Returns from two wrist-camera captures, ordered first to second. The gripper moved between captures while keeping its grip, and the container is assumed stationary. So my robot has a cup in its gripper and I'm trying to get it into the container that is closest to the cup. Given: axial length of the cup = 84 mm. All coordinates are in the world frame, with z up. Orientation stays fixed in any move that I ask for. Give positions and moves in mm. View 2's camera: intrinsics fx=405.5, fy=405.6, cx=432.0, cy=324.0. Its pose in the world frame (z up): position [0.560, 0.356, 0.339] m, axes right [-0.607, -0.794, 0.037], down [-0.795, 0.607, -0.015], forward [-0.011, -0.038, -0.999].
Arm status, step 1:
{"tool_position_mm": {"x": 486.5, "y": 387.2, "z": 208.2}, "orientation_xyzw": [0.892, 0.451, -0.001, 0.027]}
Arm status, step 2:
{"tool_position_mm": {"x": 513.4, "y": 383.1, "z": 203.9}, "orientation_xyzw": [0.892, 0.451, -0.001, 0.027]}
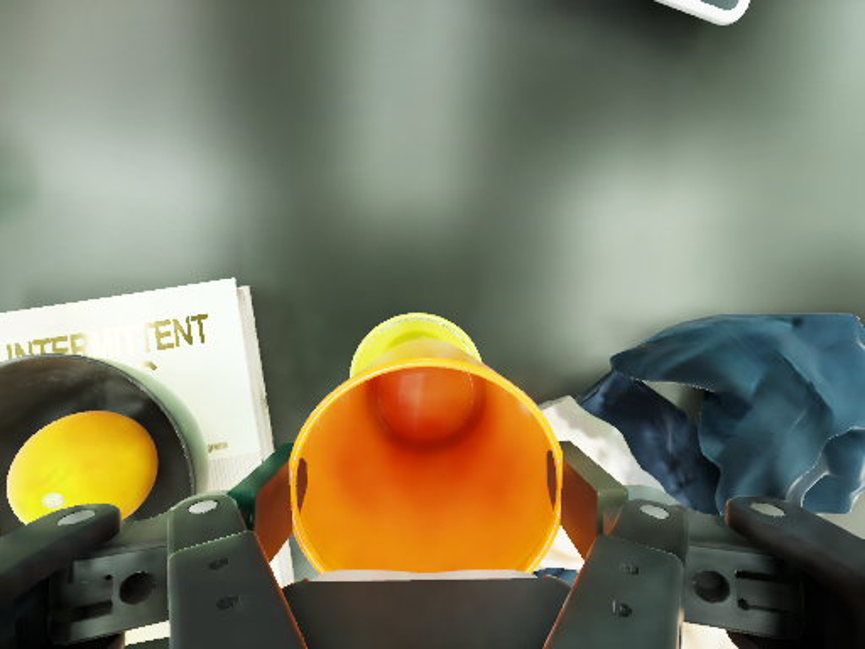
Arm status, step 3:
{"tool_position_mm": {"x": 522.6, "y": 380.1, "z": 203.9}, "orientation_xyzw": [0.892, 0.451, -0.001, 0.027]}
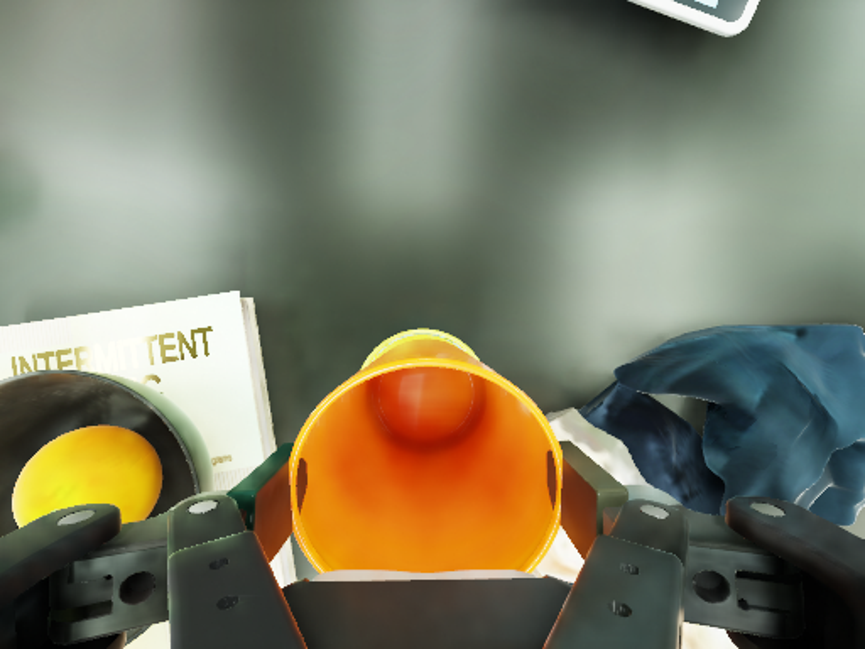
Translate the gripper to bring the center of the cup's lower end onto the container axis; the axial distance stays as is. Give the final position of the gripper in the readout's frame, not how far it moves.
{"x": 517.4, "y": 385.2, "z": 203.9}
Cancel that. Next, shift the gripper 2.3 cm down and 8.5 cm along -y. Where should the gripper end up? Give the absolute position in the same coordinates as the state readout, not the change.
{"x": 522.6, "y": 295.1, "z": 180.9}
